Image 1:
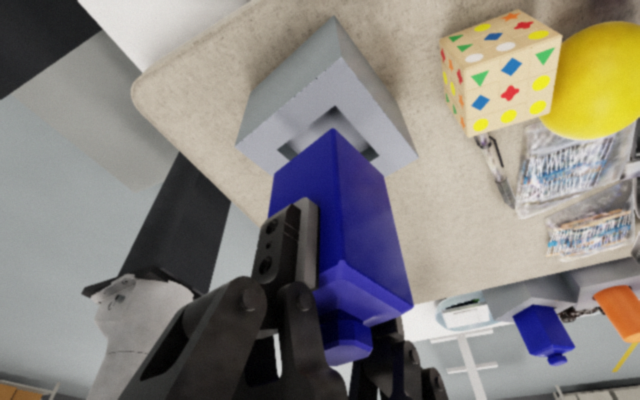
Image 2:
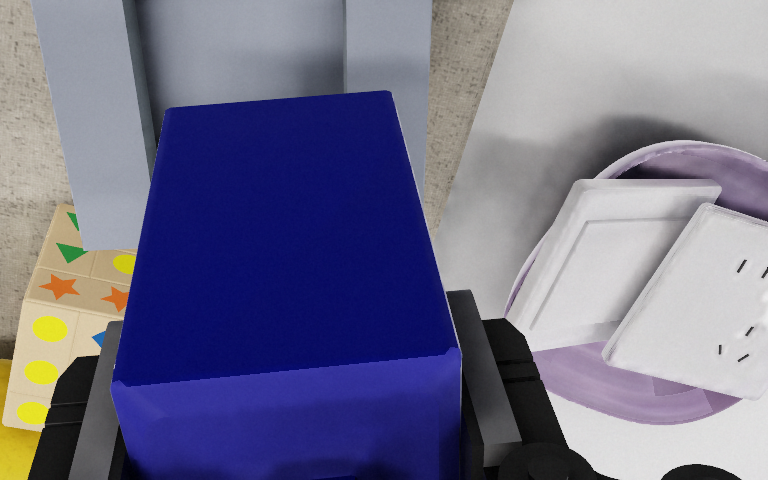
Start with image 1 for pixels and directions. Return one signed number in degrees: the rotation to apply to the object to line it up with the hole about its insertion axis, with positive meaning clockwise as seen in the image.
3

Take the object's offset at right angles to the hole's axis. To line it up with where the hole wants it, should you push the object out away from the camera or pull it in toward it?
Push out

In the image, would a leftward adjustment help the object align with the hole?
No
